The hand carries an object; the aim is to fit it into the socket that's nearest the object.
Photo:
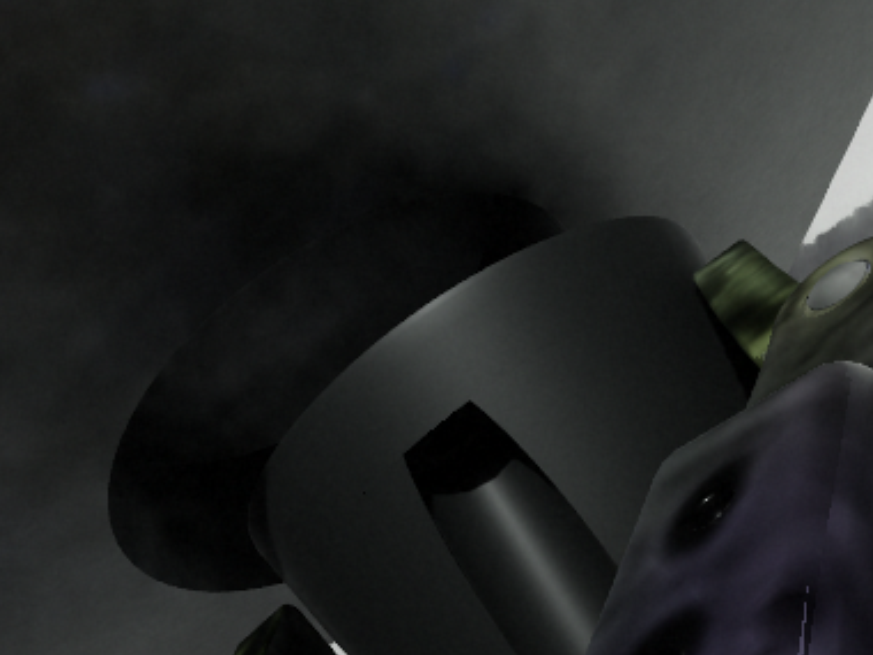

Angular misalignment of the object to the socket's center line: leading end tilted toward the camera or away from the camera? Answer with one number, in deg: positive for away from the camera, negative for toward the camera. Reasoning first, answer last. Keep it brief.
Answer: If it were straight, the object would be seen about 61° from end-on
It's seen about 70° from end-on
Its back end leans 70 - 61 = 9° away from the camera, so its leading end points toward the camera
So: -9

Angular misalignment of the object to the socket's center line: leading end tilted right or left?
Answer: right

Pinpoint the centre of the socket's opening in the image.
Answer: (375, 404)

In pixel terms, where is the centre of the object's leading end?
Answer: (493, 399)

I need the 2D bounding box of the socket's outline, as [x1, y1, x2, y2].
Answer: [107, 192, 583, 590]

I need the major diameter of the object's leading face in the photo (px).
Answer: 534 px

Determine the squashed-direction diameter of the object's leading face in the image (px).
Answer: 191 px

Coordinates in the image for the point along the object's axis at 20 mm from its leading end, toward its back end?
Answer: (587, 540)

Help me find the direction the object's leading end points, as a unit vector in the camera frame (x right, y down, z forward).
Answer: [-0.55, -0.68, 0.49]

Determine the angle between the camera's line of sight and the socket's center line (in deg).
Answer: 57°

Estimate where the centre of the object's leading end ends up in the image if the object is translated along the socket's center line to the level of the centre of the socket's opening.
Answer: (452, 347)

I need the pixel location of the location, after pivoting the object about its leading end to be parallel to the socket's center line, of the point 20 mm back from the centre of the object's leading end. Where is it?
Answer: (592, 526)
